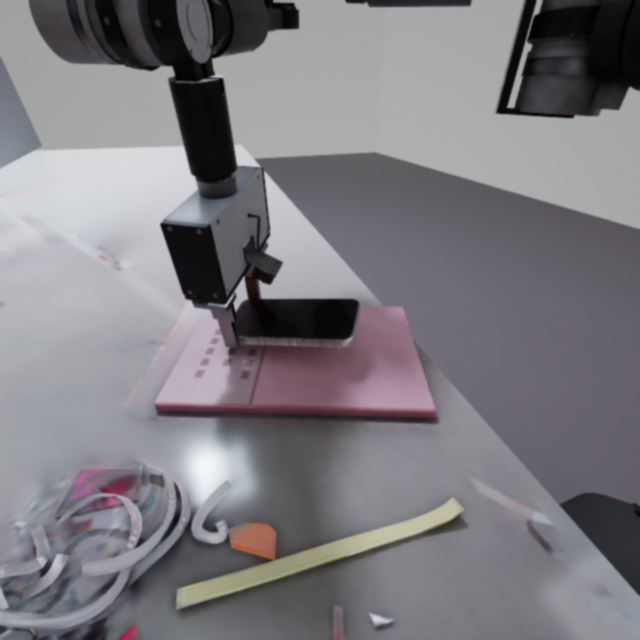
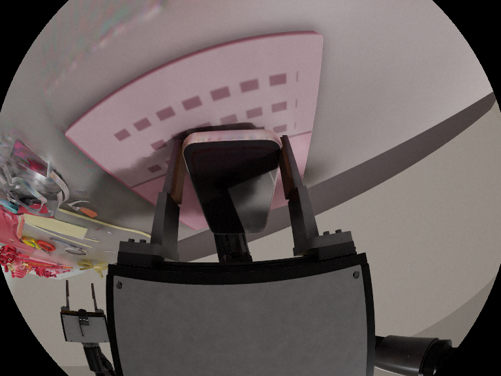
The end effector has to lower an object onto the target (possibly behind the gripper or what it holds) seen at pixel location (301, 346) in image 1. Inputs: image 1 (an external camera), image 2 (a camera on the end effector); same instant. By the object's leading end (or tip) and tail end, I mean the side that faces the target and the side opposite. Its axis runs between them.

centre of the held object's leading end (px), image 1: (293, 324)
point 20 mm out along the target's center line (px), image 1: (300, 333)
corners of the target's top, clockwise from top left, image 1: (210, 302), (402, 306), (437, 412), (152, 404)
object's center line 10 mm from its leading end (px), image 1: (292, 318)
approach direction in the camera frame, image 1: [-0.01, 0.84, 0.54]
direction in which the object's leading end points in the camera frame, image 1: [0.16, 0.75, 0.64]
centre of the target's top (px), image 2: (223, 181)
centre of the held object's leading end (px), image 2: (235, 193)
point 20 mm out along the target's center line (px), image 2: (226, 195)
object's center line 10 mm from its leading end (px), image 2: (235, 201)
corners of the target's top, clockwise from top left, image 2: (62, 134), (324, 33), (297, 202), (194, 230)
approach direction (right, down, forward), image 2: [-0.24, -0.85, 0.47]
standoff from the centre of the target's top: 24.8 mm
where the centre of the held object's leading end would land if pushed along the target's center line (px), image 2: (231, 174)
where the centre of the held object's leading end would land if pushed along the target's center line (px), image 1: (294, 340)

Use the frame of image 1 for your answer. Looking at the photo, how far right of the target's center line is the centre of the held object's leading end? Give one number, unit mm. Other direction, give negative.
-8.2

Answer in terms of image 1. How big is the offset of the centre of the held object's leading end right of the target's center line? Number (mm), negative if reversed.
-8.2

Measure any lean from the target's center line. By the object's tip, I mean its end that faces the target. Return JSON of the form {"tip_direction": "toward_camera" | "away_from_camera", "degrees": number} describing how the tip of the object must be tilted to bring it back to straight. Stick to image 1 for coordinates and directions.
{"tip_direction": "toward_camera", "degrees": 7}

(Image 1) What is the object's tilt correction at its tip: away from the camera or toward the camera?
The tip needs 7° toward the camera.

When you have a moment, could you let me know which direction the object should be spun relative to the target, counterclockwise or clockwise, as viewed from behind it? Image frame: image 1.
Counterclockwise

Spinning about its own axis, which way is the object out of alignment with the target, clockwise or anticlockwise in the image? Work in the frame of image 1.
It's out clockwise.

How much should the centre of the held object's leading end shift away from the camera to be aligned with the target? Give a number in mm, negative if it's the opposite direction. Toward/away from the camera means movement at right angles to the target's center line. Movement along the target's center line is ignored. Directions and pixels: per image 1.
-12.2

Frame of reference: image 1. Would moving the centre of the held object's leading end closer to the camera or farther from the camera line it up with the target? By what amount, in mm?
closer, 12.2 mm

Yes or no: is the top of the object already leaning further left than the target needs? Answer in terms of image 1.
yes

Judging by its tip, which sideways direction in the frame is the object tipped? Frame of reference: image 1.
Right

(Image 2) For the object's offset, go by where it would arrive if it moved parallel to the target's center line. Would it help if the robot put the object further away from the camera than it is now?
Yes
